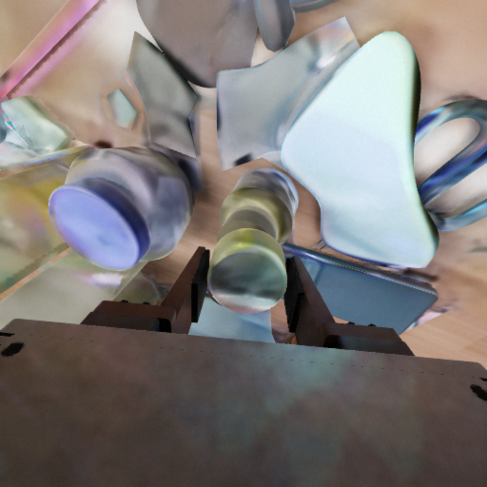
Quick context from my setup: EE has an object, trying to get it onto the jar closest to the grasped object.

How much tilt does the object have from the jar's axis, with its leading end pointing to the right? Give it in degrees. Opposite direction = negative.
-10
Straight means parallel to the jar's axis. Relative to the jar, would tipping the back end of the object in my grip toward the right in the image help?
No
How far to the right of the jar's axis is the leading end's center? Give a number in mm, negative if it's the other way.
6.7
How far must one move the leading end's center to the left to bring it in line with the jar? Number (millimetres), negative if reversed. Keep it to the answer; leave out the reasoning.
6.7
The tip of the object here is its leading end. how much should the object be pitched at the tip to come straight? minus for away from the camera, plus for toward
+10°
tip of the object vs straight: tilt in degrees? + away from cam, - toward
+10°
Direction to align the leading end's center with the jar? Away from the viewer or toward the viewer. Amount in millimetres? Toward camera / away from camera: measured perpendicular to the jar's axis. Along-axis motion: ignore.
Toward, 5.2 mm
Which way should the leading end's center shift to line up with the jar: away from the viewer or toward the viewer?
Toward
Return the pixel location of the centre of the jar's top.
x=244, y=245
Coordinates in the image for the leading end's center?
x=248, y=262
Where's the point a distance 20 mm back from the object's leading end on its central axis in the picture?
x=247, y=282
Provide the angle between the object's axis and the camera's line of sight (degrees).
34°
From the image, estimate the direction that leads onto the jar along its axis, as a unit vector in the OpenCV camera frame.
[0.26, -0.56, 0.78]
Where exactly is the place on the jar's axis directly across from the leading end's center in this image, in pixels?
x=240, y=252
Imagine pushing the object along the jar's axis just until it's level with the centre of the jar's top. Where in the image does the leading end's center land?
x=251, y=255
